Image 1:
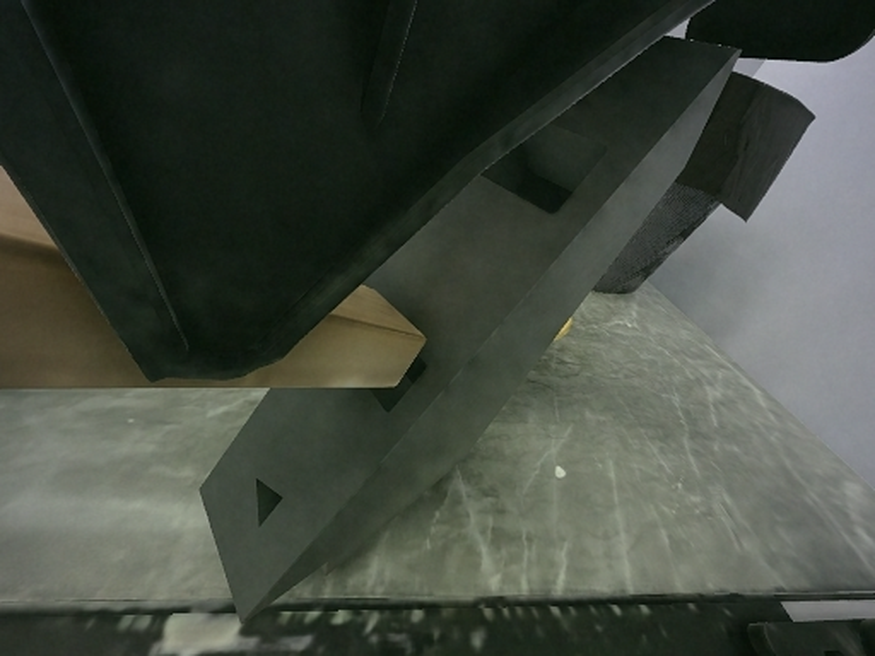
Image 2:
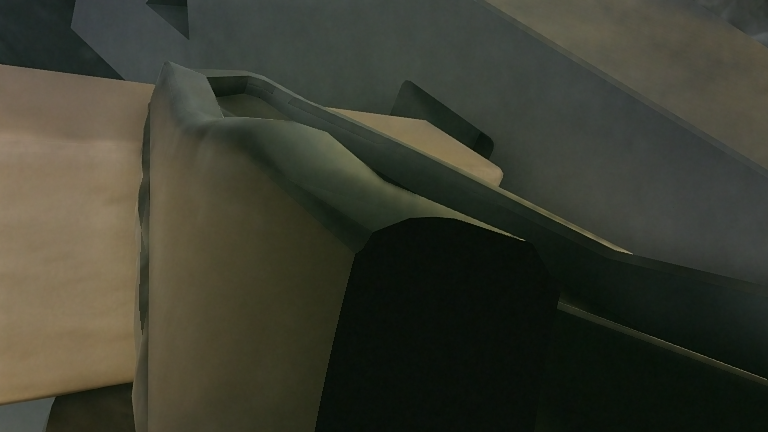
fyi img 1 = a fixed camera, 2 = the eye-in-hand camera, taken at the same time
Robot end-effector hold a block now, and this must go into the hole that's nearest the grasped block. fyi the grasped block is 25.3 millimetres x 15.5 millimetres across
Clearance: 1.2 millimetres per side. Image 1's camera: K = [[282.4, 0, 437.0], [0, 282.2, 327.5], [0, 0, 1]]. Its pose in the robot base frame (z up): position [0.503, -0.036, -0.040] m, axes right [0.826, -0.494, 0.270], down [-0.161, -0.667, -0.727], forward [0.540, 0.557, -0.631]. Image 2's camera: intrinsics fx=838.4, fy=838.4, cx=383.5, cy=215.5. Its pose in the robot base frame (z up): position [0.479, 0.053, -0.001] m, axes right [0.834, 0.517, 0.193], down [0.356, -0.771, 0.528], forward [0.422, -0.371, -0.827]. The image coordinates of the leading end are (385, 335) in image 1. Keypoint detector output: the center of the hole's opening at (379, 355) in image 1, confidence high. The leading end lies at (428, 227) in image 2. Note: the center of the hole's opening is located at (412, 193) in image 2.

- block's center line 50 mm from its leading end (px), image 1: (109, 278)
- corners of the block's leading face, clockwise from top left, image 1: (375, 289), (429, 339), (396, 388), (350, 332)
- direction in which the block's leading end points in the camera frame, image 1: [0.55, 0.17, 0.82]
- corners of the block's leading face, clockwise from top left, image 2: (425, 117), (509, 171), (431, 336), (358, 274)
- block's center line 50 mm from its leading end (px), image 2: (83, 233)
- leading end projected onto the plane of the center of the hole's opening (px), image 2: (446, 223)
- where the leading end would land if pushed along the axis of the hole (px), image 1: (394, 337)
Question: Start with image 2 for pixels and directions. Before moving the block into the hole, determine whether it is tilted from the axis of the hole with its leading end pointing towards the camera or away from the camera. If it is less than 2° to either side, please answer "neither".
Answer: neither
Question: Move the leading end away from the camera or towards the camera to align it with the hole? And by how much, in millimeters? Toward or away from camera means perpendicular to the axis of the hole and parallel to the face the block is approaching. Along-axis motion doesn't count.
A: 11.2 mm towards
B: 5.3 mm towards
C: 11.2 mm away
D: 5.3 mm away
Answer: D
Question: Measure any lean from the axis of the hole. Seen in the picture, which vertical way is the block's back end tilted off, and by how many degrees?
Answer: Up, 7°
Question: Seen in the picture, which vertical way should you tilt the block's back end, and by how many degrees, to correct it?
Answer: Down, 7°
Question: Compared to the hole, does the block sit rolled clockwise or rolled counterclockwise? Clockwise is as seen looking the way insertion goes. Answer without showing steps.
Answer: counterclockwise
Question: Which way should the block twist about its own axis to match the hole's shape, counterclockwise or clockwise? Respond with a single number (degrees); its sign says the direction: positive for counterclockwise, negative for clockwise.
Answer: -4
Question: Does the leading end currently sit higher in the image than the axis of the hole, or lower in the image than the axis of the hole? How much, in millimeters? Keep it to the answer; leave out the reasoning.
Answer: lower, 5.0 mm
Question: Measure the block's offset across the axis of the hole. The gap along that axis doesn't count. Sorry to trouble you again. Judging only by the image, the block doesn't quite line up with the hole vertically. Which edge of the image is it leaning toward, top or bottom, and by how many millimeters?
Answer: Bottom, 5.0 mm
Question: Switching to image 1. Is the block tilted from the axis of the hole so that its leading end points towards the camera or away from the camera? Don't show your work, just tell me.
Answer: towards
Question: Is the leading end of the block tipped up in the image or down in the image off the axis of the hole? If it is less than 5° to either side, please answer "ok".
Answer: ok
